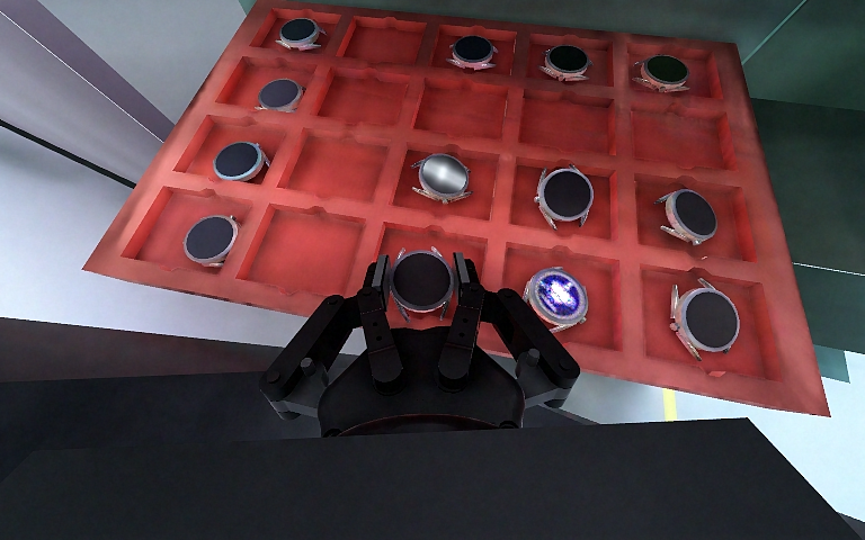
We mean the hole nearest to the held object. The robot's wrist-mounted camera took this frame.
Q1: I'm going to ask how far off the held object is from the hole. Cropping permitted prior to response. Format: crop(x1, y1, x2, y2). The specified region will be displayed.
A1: crop(300, 200, 530, 430)
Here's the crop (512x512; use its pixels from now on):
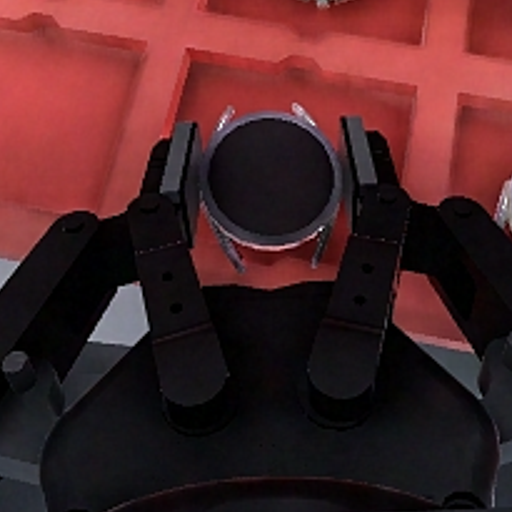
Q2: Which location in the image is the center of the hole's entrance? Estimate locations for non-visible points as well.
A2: (281, 154)
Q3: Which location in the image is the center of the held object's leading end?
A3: (269, 186)
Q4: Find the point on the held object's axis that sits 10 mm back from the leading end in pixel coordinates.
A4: (271, 175)
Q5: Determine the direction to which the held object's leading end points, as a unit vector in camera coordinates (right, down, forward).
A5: [-0.10, 0.39, 0.91]
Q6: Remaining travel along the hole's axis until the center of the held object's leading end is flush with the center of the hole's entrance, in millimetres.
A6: Can't tell exactly from this far: about 0 to 22 mm. A closer look would settle it.
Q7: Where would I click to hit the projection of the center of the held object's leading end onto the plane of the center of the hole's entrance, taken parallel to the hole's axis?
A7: (272, 197)
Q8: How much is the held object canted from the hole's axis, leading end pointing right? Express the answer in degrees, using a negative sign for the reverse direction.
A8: -7
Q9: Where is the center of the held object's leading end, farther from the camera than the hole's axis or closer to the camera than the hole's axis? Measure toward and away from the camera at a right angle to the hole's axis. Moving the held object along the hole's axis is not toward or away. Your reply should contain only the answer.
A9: closer
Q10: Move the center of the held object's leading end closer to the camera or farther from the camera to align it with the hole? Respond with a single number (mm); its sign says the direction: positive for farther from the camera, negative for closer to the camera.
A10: +15.7
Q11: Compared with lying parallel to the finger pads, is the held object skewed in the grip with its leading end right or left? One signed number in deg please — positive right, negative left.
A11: -6
